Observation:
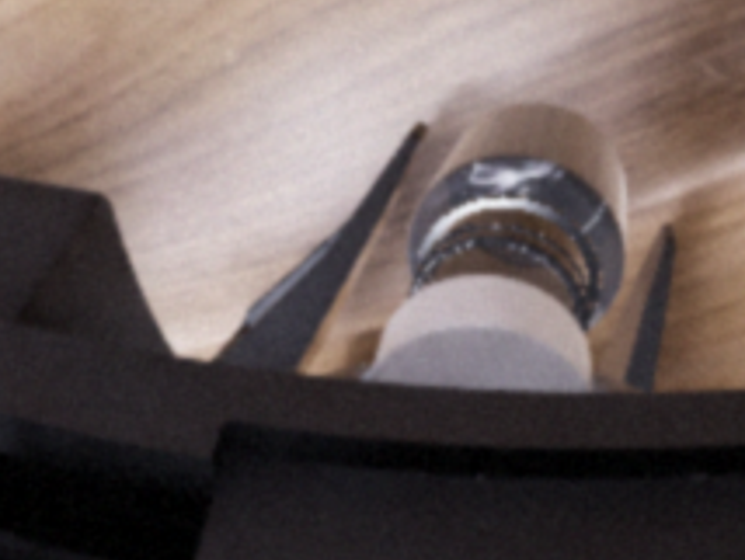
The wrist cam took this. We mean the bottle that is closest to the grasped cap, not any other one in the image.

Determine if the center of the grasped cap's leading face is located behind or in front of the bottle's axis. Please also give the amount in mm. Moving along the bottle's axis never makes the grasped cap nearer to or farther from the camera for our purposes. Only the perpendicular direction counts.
behind, 6.0 mm

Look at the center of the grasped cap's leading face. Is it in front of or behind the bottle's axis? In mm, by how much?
behind, 6.0 mm
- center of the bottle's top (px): (495, 319)
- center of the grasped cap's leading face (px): (484, 365)
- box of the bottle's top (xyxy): [406, 237, 586, 394]
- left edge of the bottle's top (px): (407, 292)
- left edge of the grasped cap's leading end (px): (381, 339)
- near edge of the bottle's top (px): (519, 241)
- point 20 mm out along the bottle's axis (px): (478, 372)
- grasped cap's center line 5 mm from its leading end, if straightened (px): (480, 379)
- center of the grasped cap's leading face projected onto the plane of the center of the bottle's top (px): (490, 346)
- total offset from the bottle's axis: 6.0 mm
